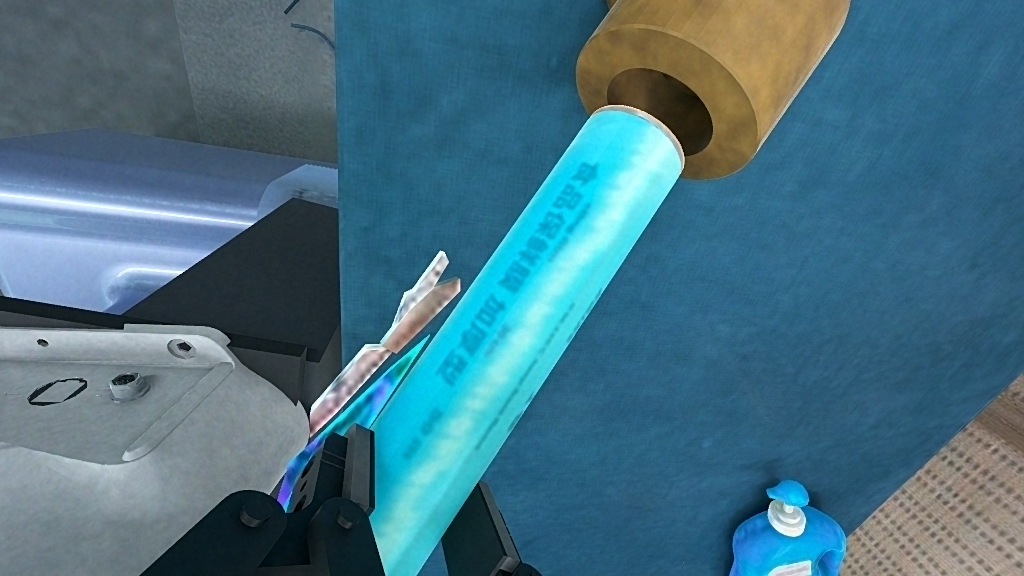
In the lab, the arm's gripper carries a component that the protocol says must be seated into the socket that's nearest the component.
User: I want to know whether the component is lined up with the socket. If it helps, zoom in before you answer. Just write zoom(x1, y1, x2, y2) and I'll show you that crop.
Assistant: zoom(330, 0, 830, 500)
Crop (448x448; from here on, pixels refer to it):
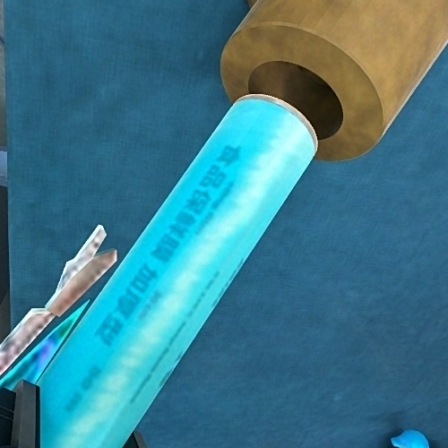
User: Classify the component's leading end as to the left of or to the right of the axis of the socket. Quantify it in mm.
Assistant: 0.3 mm left
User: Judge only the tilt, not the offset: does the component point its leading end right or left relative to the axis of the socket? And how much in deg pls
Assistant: 1° left
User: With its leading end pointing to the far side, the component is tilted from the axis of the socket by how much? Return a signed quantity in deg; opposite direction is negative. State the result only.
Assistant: 4
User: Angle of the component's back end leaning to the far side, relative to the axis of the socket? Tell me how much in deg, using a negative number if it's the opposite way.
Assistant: -4
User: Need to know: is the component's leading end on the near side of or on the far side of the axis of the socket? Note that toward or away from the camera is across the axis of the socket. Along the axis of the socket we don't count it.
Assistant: Far side
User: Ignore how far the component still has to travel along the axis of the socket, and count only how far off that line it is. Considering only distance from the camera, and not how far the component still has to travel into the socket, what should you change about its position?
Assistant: Move it closer to the camera
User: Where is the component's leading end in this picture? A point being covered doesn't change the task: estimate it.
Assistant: [273, 129]
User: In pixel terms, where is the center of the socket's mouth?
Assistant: [292, 104]
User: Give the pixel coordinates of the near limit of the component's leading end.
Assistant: [292, 102]
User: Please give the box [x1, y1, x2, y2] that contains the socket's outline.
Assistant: [248, 61, 342, 140]
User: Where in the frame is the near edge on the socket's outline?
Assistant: [314, 73]
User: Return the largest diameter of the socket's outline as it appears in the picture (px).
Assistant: 104
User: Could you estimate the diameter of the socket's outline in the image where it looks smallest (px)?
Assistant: 66
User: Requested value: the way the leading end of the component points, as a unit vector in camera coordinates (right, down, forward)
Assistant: [0.57, -0.82, 0.11]
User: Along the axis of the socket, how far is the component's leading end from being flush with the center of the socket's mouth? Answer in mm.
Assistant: 12.2 mm
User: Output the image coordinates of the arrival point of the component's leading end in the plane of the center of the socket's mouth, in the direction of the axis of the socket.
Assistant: [289, 107]
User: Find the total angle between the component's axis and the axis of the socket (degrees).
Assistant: 4
